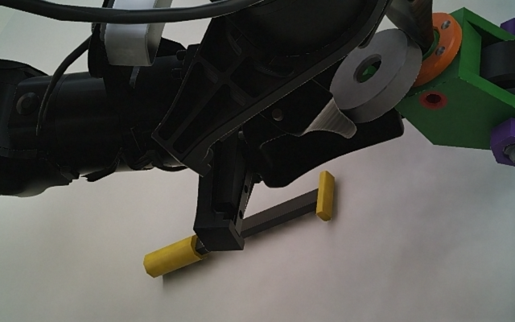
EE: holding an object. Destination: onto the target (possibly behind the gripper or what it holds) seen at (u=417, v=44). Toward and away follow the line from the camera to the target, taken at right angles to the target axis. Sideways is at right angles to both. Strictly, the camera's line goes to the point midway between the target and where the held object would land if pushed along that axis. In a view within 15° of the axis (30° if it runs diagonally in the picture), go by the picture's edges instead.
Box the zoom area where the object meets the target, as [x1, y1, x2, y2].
[235, 0, 515, 280]
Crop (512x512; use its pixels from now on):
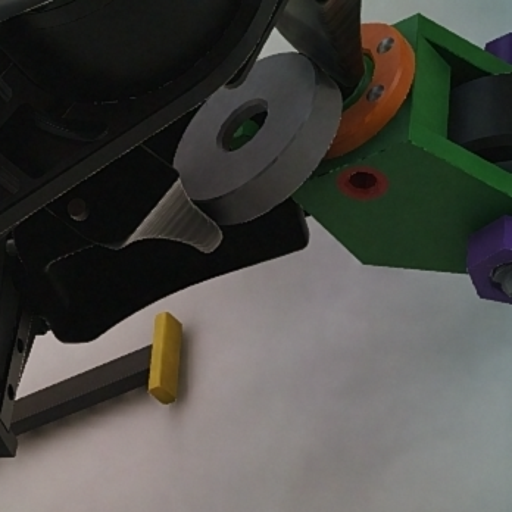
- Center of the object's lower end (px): (268, 150)
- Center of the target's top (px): (334, 81)
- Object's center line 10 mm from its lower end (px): (243, 126)
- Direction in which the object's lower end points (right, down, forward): [0.69, 0.56, 0.47]
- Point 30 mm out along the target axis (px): (264, 9)
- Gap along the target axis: 4.4 mm
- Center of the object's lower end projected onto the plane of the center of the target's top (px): (278, 160)
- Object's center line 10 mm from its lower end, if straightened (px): (244, 127)
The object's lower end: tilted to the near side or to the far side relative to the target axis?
Near side
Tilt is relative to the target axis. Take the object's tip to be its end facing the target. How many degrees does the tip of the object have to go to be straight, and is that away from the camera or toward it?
4°, away from the camera
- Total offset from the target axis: 24.9 mm
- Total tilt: 4°
